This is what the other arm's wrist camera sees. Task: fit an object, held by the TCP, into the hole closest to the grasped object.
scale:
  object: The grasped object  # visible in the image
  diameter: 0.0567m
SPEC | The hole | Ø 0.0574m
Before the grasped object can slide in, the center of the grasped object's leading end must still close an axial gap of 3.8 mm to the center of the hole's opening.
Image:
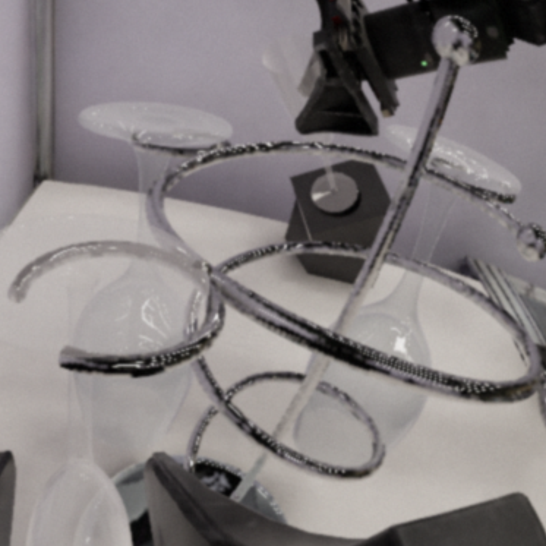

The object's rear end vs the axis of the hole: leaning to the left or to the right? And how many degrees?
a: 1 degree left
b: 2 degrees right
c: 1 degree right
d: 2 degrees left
d

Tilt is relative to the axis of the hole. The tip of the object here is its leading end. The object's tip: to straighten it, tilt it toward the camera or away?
Toward, by 2°.

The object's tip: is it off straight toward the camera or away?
Away, by 2°.

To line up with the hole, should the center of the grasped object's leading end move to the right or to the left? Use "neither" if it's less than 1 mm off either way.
right

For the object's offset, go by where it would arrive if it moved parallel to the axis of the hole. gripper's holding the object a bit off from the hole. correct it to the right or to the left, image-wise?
to the right

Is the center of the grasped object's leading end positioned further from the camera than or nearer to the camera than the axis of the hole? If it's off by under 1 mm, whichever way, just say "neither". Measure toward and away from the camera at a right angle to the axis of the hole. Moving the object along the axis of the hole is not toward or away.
further

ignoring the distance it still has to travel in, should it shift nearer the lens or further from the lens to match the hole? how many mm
nearer the lens, 4.5 mm
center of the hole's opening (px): (337, 197)
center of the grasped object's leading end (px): (334, 192)
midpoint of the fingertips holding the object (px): (295, 103)
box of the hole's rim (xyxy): [313, 178, 361, 217]
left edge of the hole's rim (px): (313, 200)
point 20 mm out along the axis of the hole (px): (335, 186)
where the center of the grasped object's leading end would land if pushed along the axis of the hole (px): (334, 194)
